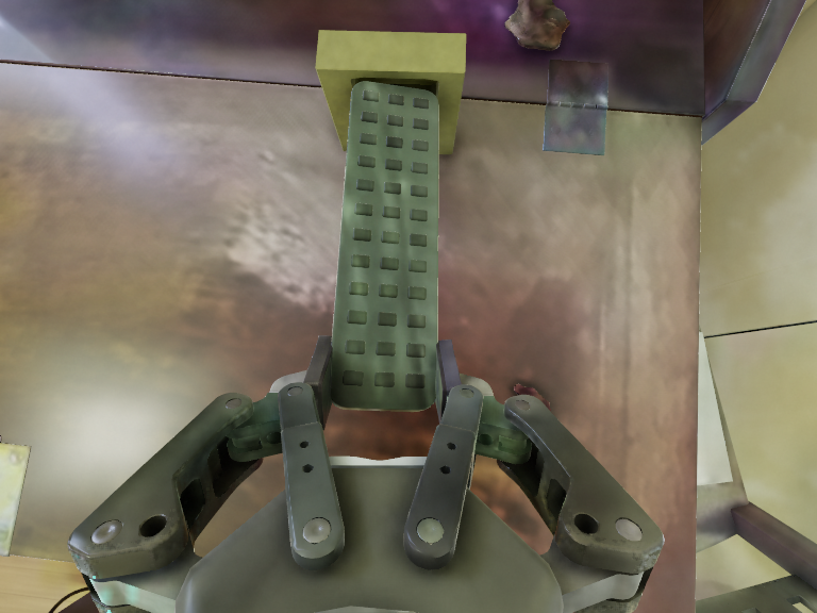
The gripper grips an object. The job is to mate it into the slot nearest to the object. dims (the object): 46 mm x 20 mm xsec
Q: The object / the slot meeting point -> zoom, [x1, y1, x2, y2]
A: [200, 0, 580, 380]
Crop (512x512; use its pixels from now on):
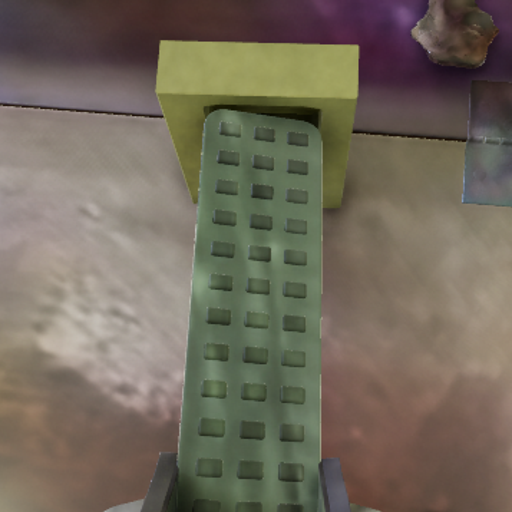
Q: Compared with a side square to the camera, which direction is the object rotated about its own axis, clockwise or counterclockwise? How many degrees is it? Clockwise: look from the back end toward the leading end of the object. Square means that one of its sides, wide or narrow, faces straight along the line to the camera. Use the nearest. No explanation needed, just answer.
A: clockwise, 6°
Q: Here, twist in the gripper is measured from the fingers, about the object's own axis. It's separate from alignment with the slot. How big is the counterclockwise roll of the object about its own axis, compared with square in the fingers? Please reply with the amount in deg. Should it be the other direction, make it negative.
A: -7
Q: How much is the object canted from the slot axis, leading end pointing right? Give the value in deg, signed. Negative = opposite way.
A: -1
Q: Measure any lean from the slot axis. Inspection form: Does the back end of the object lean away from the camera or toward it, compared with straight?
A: The back end leans 8° toward the camera.
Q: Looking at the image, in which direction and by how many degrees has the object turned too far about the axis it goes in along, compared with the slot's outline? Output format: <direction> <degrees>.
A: clockwise 10
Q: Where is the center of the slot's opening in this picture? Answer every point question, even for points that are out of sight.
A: (263, 123)
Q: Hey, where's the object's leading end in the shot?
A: (262, 130)
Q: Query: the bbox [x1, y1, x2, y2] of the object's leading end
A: [212, 107, 313, 152]
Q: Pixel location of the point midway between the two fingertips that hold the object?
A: (250, 476)
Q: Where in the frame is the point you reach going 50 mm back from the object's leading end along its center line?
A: (257, 238)
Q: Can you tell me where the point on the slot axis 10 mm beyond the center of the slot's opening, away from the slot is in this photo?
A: (262, 146)
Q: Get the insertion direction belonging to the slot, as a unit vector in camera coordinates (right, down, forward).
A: [0.05, -0.99, 0.17]
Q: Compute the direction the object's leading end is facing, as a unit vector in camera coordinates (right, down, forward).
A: [0.02, -0.96, 0.29]
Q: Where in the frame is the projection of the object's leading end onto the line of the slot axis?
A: (263, 130)
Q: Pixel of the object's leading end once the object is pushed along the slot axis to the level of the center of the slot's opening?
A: (262, 123)
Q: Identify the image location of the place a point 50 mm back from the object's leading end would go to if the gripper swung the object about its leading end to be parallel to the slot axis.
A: (255, 247)
